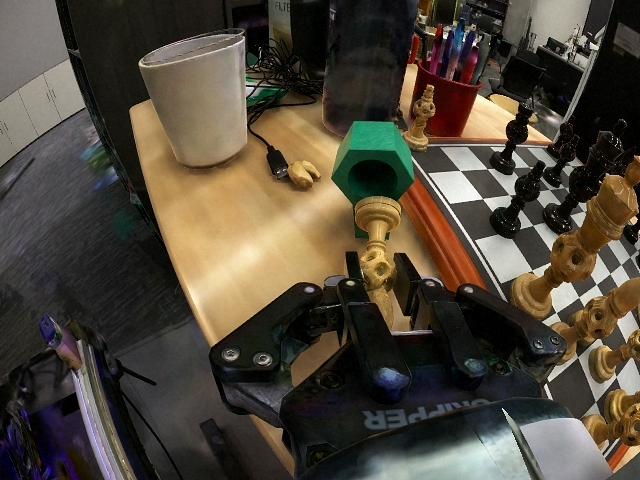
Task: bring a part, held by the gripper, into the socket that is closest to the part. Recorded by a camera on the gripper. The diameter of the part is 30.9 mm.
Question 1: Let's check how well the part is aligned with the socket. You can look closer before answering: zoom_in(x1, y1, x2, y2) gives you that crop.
zoom_in(270, 110, 520, 360)
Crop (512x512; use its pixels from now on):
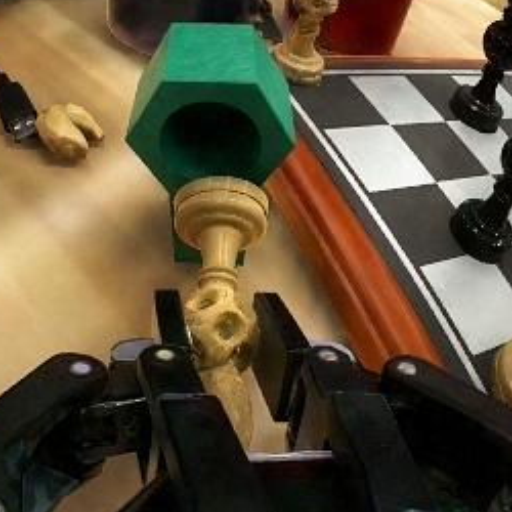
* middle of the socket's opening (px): (209, 144)
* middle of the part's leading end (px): (220, 204)
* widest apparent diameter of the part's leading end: 94 px
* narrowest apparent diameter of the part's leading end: 53 px
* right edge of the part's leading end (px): (268, 207)
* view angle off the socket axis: 38.7 degrees
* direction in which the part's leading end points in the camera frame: [0.12, -0.88, 0.46]
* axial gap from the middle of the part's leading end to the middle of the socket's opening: 4 mm
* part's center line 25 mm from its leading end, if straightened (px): (217, 264)
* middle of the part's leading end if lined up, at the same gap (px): (209, 151)
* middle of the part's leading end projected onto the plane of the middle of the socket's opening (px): (221, 197)
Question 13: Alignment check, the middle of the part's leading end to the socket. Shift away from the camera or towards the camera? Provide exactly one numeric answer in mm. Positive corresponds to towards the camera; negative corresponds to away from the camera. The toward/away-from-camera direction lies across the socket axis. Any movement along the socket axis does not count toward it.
+22
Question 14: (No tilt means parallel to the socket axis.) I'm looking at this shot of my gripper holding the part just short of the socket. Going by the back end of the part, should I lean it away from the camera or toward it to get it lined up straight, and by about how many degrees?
Toward the camera, 11.2°
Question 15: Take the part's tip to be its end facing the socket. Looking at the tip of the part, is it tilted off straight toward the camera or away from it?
Toward
